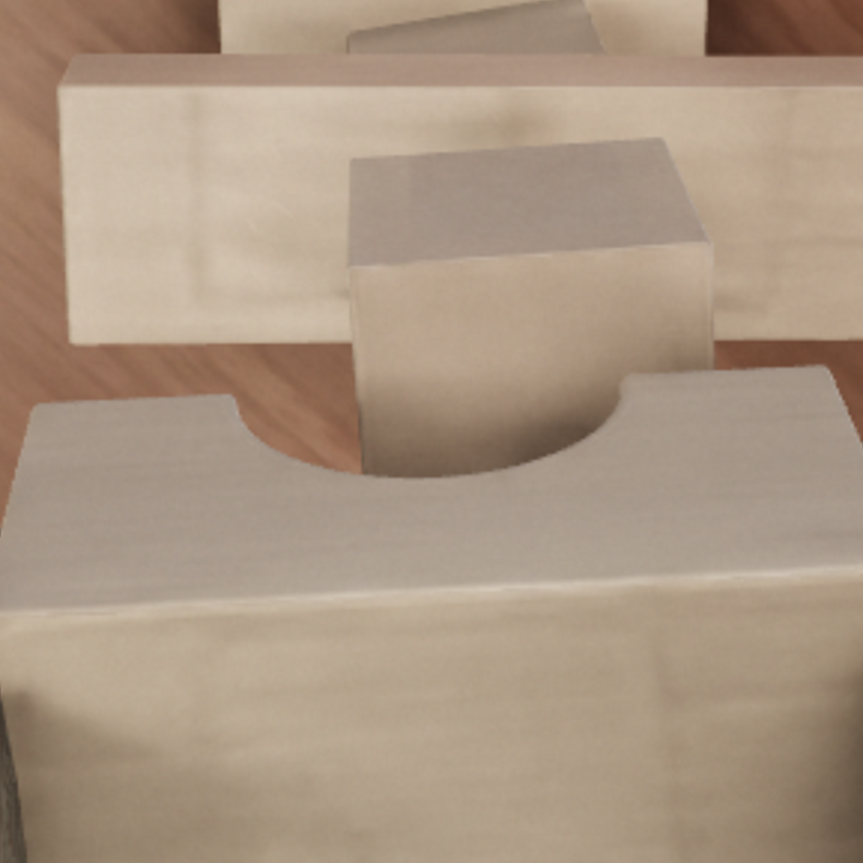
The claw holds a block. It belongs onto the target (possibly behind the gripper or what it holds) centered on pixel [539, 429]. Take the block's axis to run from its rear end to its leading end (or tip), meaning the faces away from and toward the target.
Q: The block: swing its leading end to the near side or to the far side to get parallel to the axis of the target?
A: Far side

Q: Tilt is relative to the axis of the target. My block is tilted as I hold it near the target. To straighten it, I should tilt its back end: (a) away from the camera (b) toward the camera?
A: b

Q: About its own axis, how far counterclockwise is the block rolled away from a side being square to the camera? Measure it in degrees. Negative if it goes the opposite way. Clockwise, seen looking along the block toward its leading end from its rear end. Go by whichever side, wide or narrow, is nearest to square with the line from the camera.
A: -2

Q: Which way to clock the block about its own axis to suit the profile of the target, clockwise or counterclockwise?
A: Counterclockwise

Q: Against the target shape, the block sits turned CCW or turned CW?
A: CW

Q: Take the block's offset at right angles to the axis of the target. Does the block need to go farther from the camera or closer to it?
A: Closer to the camera, by 5.9 mm.

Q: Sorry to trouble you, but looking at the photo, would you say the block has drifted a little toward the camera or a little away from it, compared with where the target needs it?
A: away

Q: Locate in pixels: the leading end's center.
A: [438, 542]

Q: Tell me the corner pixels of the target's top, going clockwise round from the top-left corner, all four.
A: [341, 265], [716, 238], [725, 583], [370, 610]

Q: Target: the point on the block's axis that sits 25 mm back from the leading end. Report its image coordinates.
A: [453, 743]

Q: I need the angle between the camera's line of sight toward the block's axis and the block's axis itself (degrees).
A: 33°

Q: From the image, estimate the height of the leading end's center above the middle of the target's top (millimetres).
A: 5.8 mm

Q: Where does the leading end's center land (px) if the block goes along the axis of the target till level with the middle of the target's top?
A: [435, 509]

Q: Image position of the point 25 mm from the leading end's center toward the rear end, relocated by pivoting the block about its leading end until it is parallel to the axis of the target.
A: [450, 711]

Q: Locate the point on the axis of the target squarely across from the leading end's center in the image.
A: [544, 459]
